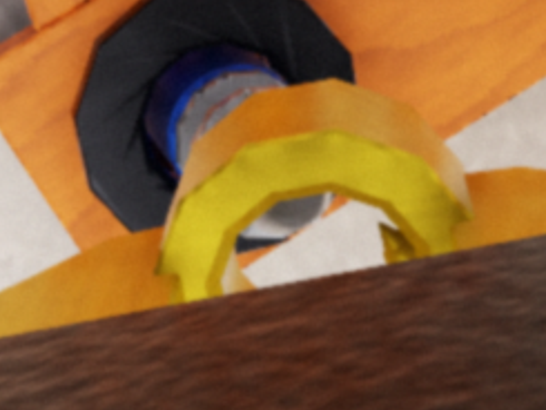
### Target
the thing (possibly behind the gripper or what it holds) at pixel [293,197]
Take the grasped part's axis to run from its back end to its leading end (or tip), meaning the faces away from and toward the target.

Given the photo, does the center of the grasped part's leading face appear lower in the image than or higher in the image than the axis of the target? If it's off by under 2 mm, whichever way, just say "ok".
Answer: ok
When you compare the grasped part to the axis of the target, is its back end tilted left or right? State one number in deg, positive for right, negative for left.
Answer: -16
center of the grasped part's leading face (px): (322,225)
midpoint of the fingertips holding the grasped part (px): (339,384)
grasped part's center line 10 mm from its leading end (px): (322,272)
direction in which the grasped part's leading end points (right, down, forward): [-0.01, -0.27, 0.96]
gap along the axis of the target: 9 mm
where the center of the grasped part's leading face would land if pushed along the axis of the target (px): (292,192)
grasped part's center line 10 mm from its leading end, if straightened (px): (362,269)
